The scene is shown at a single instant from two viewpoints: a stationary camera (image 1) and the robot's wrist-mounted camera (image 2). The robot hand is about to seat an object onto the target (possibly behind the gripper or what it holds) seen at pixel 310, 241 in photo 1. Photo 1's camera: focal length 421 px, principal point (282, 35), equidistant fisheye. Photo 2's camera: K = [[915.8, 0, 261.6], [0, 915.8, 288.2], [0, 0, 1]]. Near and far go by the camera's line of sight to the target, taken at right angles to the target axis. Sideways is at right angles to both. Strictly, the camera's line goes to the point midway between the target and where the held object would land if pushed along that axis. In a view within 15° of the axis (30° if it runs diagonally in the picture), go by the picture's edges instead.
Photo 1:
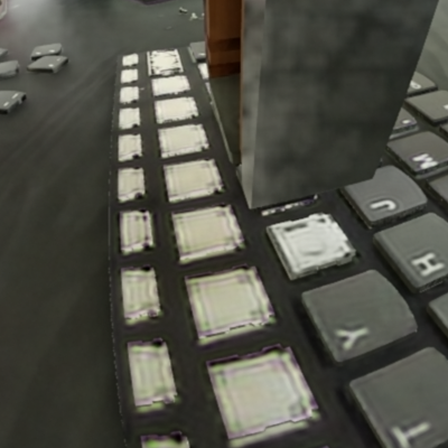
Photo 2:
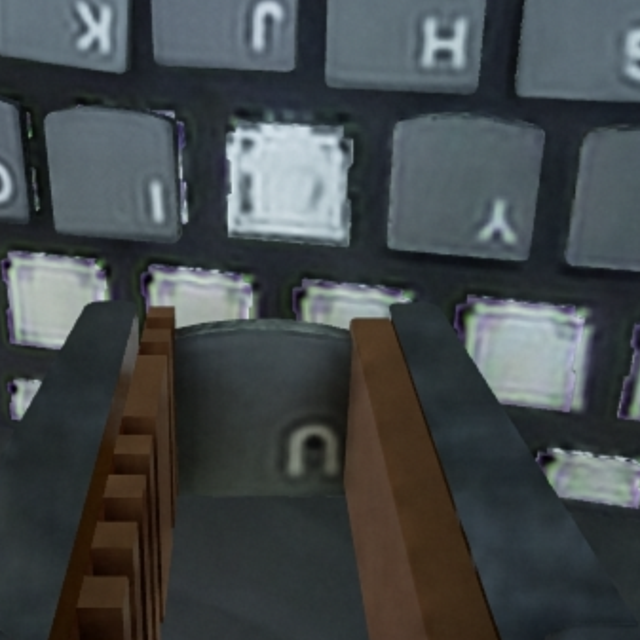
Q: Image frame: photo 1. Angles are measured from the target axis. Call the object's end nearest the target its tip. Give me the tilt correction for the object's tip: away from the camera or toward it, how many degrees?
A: Toward the camera, 14°
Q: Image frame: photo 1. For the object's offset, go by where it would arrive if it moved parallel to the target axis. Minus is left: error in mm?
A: -5.5 mm
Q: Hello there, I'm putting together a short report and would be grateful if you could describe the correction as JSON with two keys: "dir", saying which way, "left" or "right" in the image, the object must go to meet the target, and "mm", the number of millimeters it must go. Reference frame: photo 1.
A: {"dir": "right", "mm": 5.5}
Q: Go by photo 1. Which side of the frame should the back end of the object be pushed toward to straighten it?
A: Left
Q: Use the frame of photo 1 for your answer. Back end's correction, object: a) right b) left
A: b
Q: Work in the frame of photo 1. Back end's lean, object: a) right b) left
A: a
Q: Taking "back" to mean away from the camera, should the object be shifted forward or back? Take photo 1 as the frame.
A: back
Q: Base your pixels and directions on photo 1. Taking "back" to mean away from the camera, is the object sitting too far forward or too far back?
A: too far forward
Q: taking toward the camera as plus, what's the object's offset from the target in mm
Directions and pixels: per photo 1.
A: +7.6 mm
